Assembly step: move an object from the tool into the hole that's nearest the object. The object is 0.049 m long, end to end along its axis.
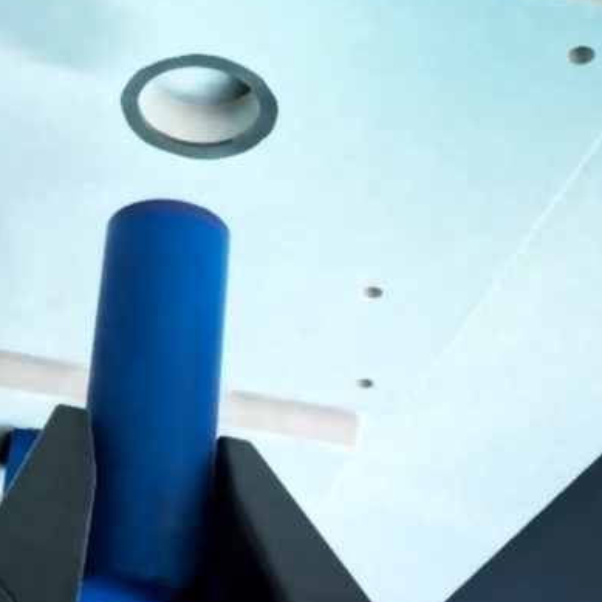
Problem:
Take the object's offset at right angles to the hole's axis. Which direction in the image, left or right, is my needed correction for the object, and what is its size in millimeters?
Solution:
Right, 2.3 mm
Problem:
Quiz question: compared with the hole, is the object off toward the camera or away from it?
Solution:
Toward it
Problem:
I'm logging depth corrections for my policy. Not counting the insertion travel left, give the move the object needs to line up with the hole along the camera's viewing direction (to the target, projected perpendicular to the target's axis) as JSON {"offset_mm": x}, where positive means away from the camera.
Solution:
{"offset_mm": 3.4}
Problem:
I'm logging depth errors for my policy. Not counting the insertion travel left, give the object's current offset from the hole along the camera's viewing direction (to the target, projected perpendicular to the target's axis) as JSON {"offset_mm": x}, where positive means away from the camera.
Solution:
{"offset_mm": -3.4}
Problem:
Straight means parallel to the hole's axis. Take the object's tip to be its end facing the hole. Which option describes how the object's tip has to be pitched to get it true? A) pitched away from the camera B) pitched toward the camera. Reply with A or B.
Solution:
A
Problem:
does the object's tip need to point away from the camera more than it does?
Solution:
yes
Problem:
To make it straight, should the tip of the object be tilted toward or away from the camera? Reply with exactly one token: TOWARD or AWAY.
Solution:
AWAY
